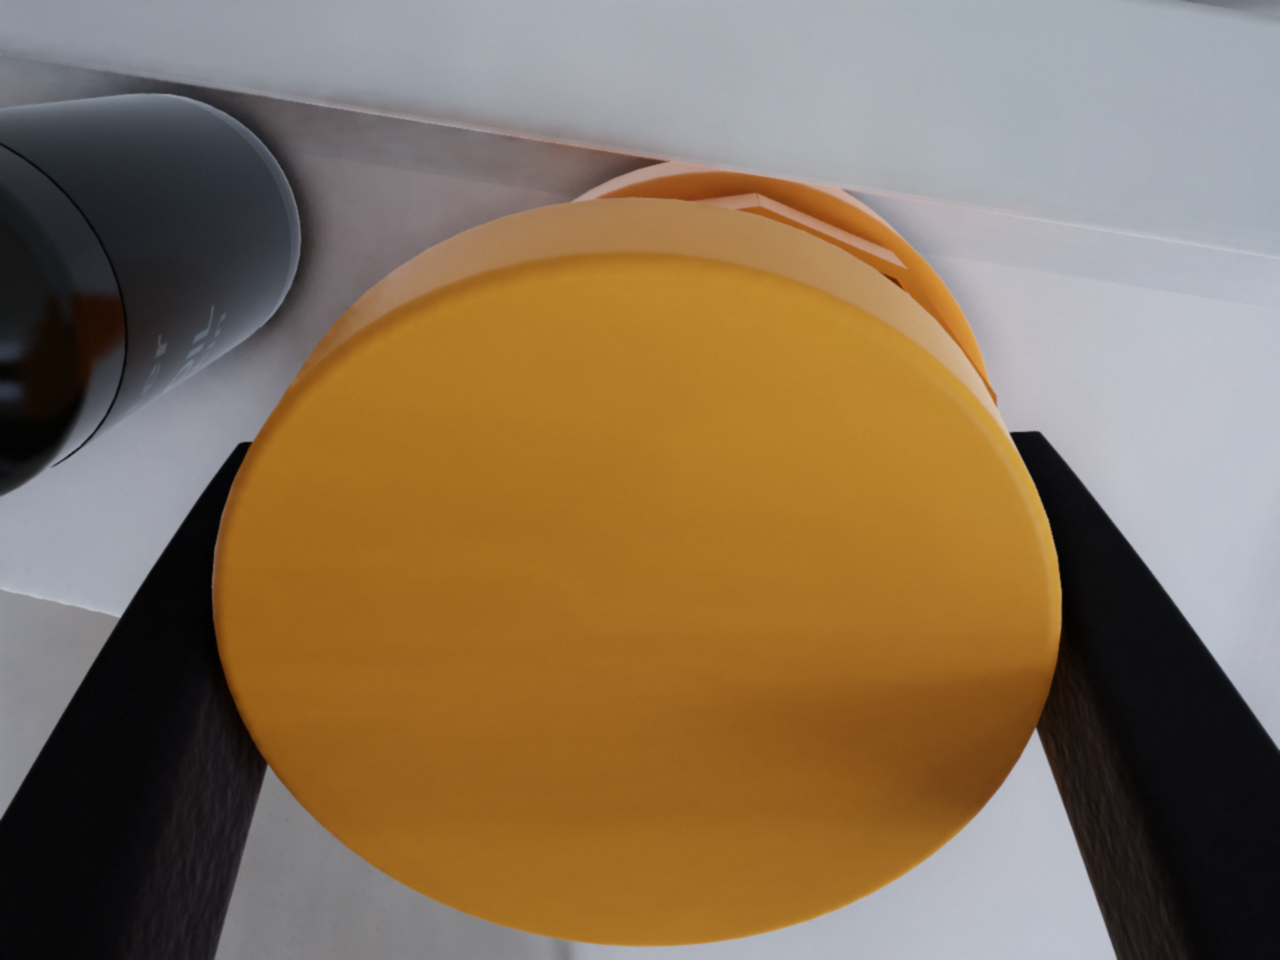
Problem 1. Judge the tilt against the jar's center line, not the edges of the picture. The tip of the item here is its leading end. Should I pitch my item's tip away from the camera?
Yes.

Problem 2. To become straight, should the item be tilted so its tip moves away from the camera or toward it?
It should be tilted so its tip moves away from the camera.

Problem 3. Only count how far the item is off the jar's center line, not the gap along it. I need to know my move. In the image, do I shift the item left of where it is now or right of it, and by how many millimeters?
Right of it, 7.5 mm

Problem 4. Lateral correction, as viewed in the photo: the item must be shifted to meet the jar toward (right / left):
Right

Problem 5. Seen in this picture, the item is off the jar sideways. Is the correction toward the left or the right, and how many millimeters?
Toward the right, 7.5 mm

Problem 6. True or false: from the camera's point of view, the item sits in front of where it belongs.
True

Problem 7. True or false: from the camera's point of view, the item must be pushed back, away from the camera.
True

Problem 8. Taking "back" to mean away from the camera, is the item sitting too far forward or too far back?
too far forward
